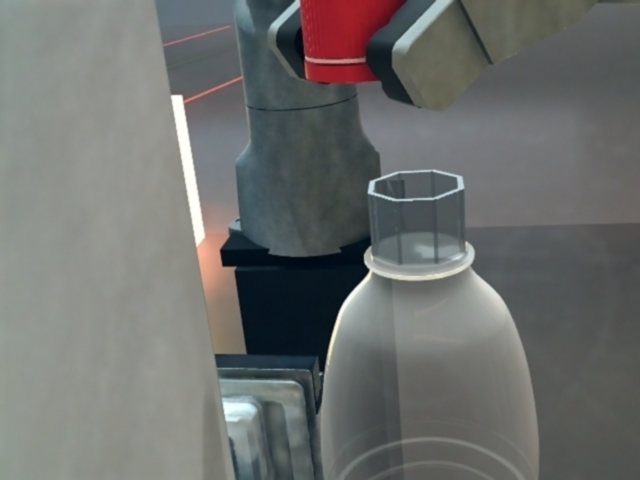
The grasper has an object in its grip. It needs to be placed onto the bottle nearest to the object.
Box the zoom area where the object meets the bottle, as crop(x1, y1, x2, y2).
crop(220, 0, 540, 320)
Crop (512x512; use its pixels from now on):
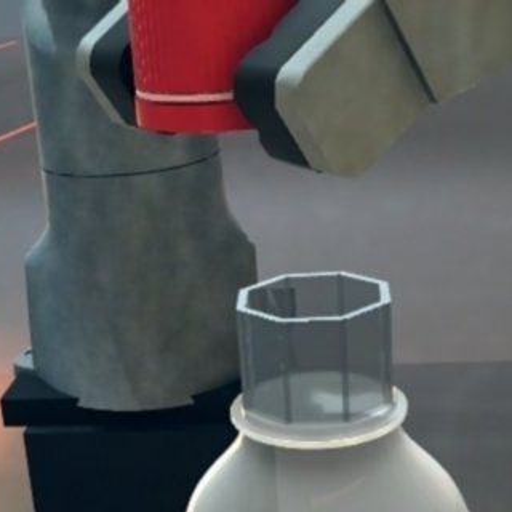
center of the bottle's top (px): (312, 295)
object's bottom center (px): (240, 115)
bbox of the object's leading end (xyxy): [137, 96, 344, 136]
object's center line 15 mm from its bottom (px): (232, 13)
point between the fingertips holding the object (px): (185, 122)
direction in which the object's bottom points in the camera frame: [0.10, 0.92, 0.37]
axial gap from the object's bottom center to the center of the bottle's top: 30.1 mm
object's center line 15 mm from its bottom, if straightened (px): (233, 13)
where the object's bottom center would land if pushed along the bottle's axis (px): (253, 302)

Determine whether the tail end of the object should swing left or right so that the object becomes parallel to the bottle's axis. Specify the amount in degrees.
right, 0.6°

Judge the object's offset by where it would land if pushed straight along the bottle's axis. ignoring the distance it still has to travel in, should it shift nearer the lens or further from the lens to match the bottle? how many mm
further from the lens, 1.5 mm

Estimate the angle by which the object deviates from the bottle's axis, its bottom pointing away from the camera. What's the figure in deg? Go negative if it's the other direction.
-0.3

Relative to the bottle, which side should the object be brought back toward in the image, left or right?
Right

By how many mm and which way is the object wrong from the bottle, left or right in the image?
9.7 mm left
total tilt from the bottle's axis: 0.7°
